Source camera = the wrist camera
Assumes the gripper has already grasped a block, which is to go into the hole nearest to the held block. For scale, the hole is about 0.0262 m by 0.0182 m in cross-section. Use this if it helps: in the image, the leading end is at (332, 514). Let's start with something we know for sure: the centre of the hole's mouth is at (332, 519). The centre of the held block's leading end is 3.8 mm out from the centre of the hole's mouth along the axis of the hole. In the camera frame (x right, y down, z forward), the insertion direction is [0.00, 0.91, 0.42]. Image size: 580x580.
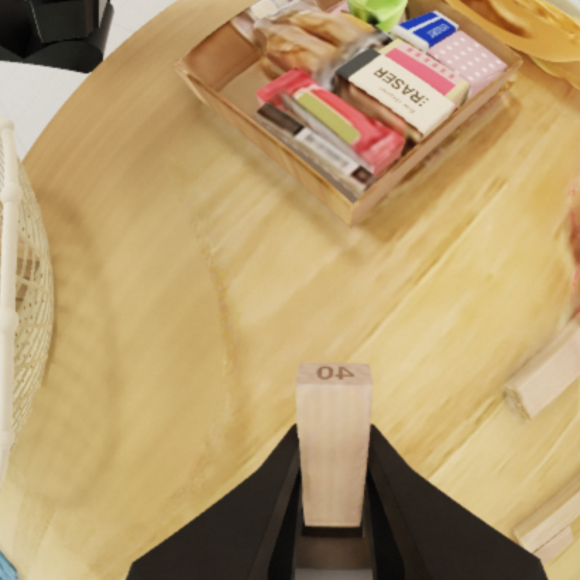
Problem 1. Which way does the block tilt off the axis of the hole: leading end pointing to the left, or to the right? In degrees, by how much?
0°

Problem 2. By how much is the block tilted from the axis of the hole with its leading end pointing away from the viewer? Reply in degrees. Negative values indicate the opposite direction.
-7

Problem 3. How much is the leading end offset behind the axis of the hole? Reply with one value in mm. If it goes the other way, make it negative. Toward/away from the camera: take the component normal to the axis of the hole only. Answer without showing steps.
0
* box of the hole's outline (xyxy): [298, 500, 365, 537]
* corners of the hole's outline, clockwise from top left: (302, 500), (363, 501), (365, 537), (298, 536)
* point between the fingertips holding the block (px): (333, 437)
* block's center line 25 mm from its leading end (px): (333, 473)
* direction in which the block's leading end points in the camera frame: [-0.01, 0.95, 0.31]
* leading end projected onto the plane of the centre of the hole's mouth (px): (332, 518)
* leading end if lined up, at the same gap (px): (332, 514)
